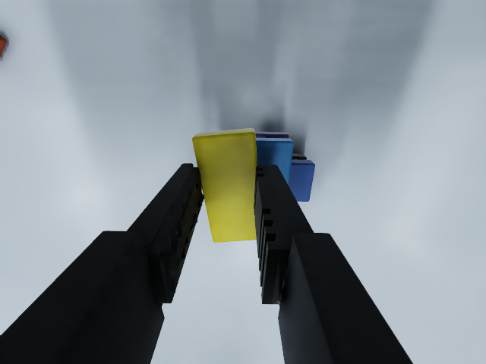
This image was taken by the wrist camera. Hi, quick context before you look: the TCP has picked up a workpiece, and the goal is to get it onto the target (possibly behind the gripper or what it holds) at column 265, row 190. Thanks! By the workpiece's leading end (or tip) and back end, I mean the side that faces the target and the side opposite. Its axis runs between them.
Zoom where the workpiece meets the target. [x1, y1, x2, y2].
[120, 60, 350, 290]
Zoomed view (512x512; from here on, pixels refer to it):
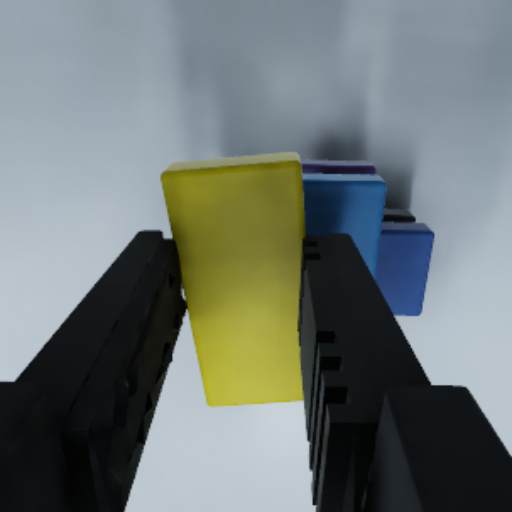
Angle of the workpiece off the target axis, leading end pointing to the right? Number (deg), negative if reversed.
-1.2
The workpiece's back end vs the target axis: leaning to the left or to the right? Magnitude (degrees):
1.2° right
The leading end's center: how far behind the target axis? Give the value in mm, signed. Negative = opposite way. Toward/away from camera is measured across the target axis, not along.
-7
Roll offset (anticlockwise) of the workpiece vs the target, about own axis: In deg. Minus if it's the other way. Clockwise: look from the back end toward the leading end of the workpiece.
+6.0
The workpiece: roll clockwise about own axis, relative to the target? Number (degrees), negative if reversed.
-6.0
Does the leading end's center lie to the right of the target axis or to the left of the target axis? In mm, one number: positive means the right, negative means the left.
-14
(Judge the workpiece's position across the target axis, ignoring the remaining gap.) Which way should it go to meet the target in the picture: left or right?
Right
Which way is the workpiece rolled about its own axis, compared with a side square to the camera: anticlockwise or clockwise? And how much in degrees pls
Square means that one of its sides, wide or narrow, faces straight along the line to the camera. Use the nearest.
11.6° anticlockwise
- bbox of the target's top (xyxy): [271, 178, 389, 382]
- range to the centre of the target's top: 8.8 cm
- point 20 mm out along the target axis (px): (334, 349)
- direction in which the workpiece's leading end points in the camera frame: [0.00, -0.46, 0.89]
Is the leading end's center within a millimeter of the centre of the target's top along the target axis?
no
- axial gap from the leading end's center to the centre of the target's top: 10 mm
